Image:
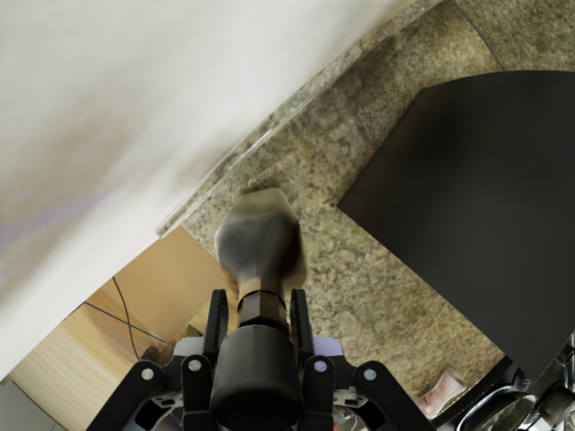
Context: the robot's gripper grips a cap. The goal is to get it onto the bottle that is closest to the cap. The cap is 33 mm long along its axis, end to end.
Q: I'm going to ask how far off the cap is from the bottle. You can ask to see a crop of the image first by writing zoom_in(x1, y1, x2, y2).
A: zoom_in(190, 251, 370, 431)
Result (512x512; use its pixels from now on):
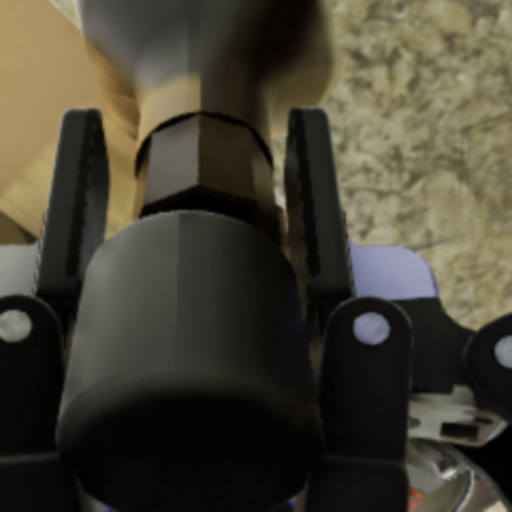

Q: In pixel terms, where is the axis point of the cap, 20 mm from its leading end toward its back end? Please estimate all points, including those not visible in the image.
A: (190, 386)

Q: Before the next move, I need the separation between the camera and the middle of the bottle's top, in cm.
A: 13.8 cm

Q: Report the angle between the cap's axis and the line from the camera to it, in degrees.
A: 40

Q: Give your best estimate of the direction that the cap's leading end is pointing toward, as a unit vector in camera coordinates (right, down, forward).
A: [-0.08, -0.21, 0.98]

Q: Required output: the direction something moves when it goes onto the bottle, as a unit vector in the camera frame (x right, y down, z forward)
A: [-0.07, -0.20, 0.98]

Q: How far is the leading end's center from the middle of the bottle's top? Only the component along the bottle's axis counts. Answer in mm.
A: 16.4 mm

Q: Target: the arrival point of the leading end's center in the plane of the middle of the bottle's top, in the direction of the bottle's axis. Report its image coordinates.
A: (192, 228)

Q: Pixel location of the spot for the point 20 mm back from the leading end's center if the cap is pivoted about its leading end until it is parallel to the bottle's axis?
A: (188, 385)

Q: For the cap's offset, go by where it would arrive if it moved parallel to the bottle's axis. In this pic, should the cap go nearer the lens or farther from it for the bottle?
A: Farther

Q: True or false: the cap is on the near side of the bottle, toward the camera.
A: True

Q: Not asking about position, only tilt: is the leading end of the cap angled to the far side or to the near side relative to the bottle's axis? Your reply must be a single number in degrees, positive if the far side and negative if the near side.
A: 0

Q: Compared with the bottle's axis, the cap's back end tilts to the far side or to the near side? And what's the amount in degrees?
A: 0°
